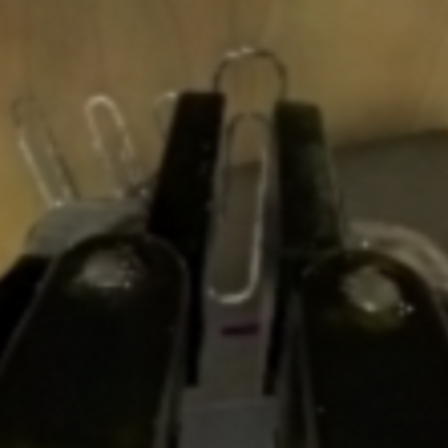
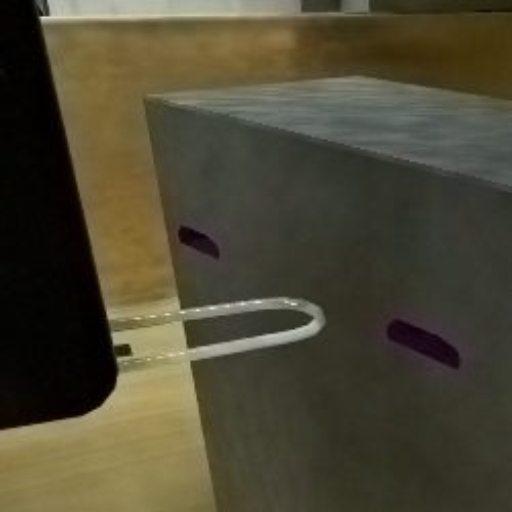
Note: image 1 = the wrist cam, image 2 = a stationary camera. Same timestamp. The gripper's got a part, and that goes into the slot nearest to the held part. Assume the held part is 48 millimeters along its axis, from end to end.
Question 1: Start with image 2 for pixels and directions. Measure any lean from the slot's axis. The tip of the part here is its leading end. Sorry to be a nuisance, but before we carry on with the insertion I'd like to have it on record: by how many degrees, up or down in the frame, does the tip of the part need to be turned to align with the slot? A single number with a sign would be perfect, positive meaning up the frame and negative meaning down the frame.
+8°
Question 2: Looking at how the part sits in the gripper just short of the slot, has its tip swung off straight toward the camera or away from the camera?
Its tip has swung 15° toward the camera.
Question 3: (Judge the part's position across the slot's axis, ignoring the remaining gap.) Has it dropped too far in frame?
No
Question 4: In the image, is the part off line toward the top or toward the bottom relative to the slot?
Toward the top
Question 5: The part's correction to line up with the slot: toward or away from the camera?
Away
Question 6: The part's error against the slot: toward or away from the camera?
Toward
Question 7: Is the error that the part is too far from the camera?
No
